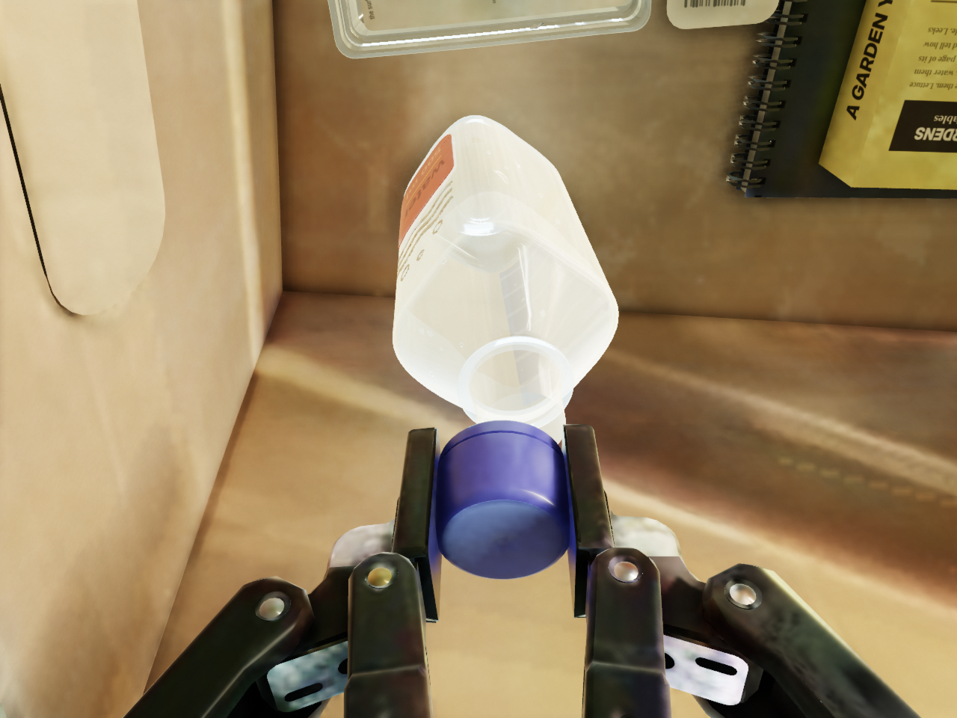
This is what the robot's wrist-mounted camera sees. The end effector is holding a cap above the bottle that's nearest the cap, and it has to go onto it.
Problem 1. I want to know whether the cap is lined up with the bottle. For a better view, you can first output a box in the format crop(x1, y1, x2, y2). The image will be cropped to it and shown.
crop(320, 260, 610, 550)
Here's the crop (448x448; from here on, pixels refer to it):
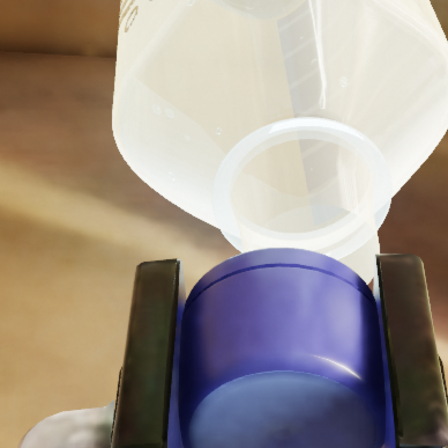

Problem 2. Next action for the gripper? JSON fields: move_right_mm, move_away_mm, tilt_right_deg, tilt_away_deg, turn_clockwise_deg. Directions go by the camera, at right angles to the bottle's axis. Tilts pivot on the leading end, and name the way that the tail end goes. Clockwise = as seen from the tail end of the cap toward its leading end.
{"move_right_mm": 6.5, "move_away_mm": 8.8, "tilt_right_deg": 5, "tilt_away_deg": -3, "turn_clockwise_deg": 0}

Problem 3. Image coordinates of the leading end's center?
(280, 317)

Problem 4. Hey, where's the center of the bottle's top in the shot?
(313, 260)

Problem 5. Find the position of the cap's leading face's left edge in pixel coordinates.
(183, 326)

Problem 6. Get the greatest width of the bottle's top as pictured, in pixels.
136 px

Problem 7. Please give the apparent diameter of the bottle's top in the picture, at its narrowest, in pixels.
104 px

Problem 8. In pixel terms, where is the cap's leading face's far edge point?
(292, 383)

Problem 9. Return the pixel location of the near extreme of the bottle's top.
(305, 205)

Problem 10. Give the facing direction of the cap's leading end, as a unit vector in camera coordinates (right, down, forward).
[0.01, -0.60, 0.80]

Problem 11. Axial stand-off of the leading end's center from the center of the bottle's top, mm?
22.6 mm

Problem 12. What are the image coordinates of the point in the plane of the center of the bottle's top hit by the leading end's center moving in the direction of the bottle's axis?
(268, 225)

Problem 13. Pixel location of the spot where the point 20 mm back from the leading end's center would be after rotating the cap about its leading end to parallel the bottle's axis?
(293, 418)
